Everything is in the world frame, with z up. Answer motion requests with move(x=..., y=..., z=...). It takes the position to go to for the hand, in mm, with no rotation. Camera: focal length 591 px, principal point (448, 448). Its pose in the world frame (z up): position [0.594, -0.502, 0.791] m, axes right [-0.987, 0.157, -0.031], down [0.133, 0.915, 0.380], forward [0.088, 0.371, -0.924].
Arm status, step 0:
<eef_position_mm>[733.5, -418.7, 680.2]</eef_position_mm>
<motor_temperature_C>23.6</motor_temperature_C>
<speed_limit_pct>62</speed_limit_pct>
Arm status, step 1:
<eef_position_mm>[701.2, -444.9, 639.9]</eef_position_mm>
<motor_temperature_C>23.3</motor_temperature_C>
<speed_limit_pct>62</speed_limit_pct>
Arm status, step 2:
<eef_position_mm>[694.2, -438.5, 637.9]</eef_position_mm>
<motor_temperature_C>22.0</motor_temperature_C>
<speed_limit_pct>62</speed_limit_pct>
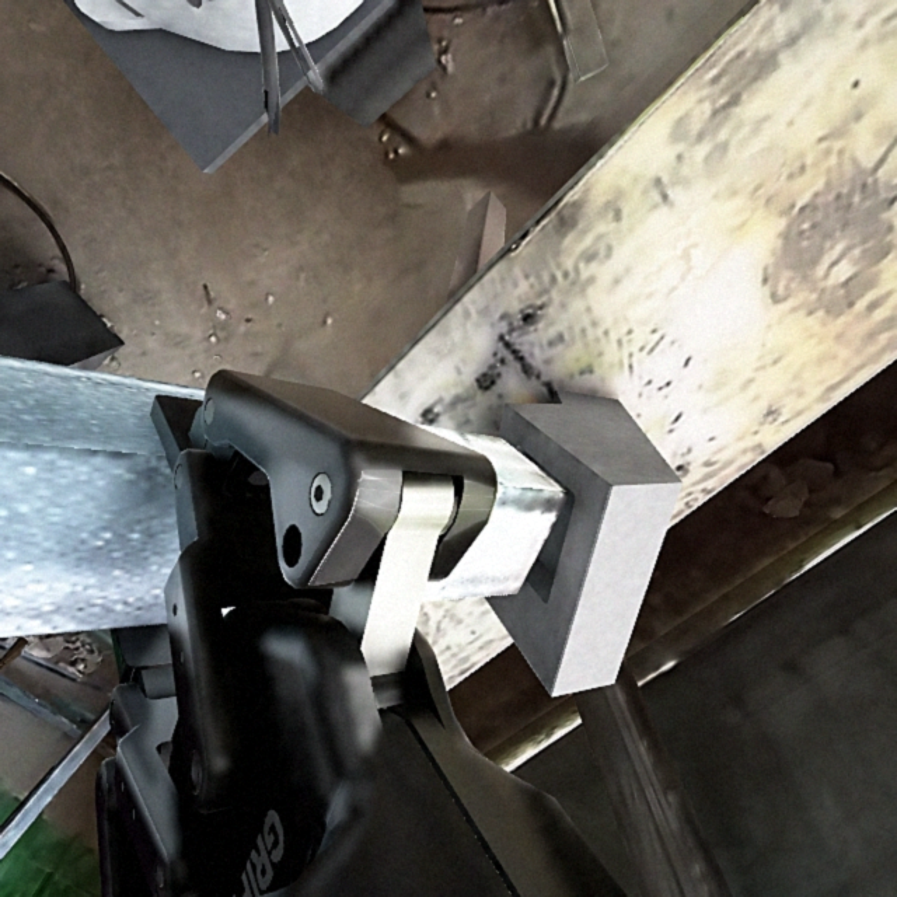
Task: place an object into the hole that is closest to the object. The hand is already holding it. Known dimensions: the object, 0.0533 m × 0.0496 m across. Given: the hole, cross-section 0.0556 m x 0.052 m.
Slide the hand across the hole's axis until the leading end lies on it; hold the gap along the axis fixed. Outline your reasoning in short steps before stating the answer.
Now at [694.2, -438.5, 637.9]
Move by [1.0, 4.6, 1.1]
x: 694.2 + 1.0 = 695.2
y: -438.5 + 4.6 = -433.9
z: 637.9 + 1.1 = 639.0
Answer: move(x=695.2, y=-433.9, z=639.0)
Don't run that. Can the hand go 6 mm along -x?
move(x=688.2, y=-438.5, z=637.9)
